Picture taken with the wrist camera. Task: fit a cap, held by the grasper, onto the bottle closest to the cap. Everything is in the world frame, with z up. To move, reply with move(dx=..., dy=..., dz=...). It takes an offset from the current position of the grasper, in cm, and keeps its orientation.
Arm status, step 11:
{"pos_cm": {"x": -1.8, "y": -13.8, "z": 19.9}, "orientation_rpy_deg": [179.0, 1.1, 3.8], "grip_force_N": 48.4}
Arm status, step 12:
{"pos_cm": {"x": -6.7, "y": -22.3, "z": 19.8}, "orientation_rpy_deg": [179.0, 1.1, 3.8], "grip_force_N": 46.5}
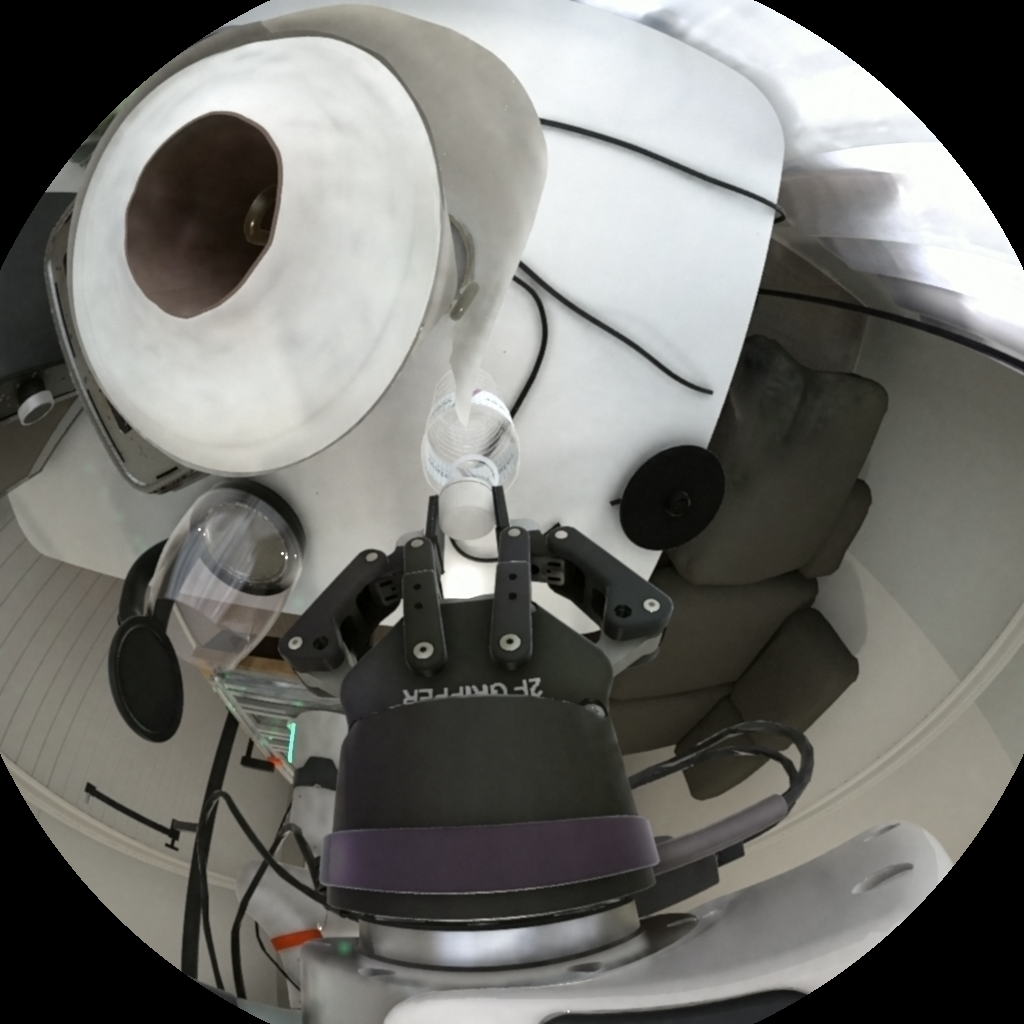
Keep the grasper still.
move(dx=0.0, dy=0.0, dz=0.0)
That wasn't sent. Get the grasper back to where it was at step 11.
move(dx=4.9, dy=8.5, dz=0.1)
